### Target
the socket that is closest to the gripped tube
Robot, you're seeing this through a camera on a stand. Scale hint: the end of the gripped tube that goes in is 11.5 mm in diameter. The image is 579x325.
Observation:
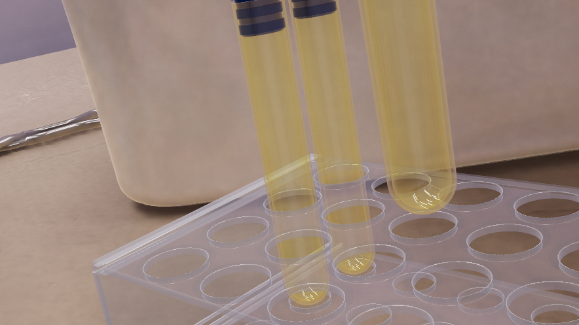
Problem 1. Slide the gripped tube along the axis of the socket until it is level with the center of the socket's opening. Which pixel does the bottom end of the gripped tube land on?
(435, 285)
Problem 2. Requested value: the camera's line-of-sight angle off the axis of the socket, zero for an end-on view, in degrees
63°
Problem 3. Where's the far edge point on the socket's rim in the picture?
(449, 262)
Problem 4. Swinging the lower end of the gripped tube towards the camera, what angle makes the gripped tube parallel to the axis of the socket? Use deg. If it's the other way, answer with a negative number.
0
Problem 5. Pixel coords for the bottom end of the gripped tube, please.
(426, 211)
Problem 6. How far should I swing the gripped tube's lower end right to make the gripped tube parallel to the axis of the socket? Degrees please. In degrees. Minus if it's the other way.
-1
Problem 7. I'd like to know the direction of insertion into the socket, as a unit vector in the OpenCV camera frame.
[0.17, 0.93, 0.32]
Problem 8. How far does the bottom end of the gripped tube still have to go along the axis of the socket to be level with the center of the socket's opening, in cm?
1.41 cm
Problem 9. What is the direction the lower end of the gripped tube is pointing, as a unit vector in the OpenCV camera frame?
[0.19, 0.93, 0.32]
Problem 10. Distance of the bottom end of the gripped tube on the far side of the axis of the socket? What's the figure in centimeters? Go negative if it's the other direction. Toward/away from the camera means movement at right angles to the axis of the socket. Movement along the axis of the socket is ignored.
-0.21
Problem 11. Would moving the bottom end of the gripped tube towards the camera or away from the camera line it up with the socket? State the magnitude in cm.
away, 0.21 cm
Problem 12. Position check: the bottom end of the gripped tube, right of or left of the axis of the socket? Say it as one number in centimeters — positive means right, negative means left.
-0.30
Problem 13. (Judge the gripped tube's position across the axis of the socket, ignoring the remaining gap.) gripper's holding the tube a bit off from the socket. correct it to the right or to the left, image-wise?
to the right
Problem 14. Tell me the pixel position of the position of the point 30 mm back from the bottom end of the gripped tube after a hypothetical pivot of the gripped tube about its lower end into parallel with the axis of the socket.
(405, 37)
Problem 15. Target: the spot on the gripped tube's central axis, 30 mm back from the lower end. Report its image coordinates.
(401, 37)
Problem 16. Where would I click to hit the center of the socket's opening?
(451, 278)
